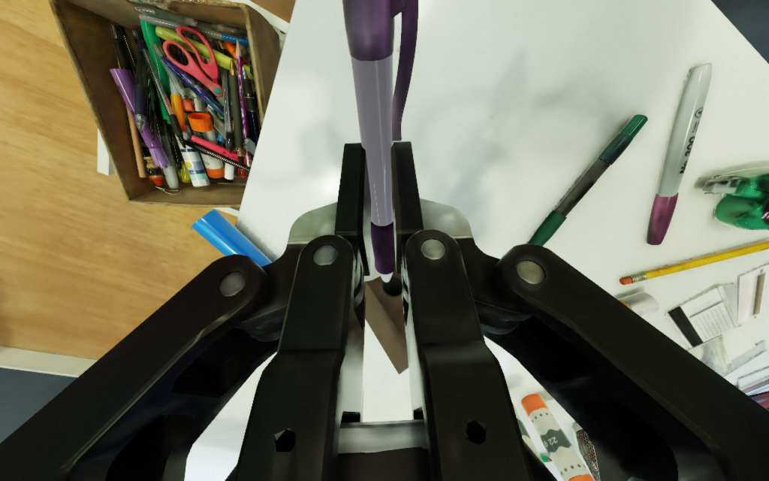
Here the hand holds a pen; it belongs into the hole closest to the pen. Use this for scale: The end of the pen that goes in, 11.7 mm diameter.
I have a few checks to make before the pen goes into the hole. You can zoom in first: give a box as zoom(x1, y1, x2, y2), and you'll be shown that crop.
zoom(330, 230, 430, 330)
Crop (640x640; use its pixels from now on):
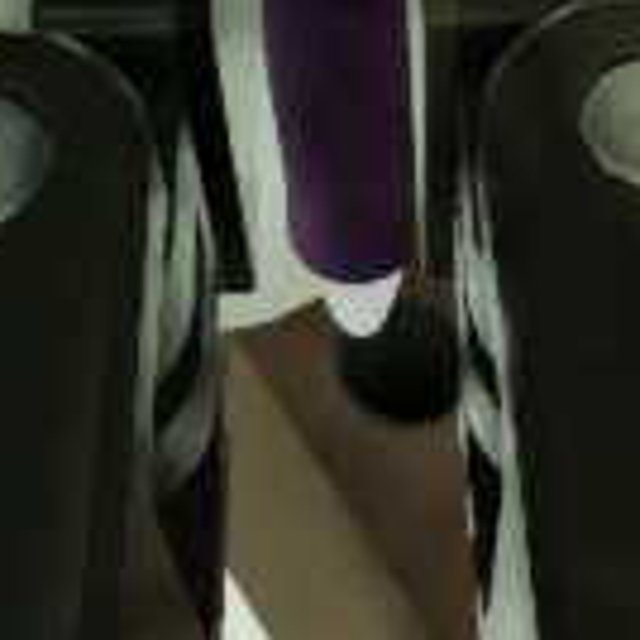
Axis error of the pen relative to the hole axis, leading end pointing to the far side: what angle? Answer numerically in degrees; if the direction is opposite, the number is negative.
+4
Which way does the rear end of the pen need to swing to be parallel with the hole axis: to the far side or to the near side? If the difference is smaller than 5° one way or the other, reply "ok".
ok
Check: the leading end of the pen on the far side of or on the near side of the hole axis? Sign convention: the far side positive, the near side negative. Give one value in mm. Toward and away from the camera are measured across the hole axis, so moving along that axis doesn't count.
+1.7
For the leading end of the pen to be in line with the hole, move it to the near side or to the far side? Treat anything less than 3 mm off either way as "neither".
neither
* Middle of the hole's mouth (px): (406, 362)
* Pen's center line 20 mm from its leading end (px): (353, 197)
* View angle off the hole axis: 30°
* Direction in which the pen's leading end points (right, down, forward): [0.04, 0.62, 0.79]
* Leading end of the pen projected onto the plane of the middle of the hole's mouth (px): (357, 332)
